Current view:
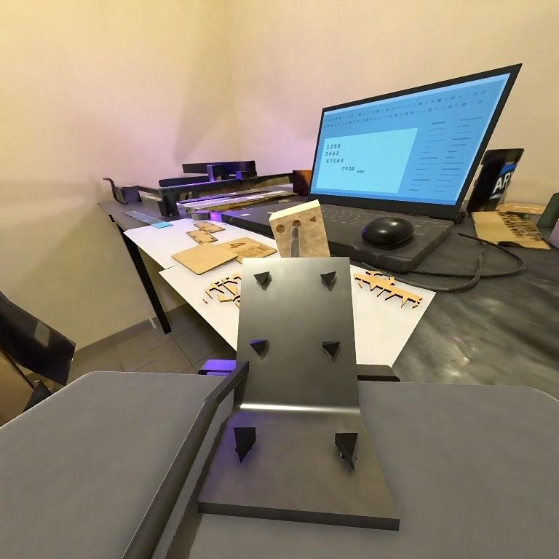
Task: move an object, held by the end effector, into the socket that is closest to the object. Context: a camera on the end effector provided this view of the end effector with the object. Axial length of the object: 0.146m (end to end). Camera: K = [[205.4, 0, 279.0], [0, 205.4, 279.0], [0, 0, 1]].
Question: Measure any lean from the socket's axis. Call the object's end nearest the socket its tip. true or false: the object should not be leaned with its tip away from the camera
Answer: false
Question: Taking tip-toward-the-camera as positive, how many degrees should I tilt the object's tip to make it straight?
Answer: -29.1 degrees
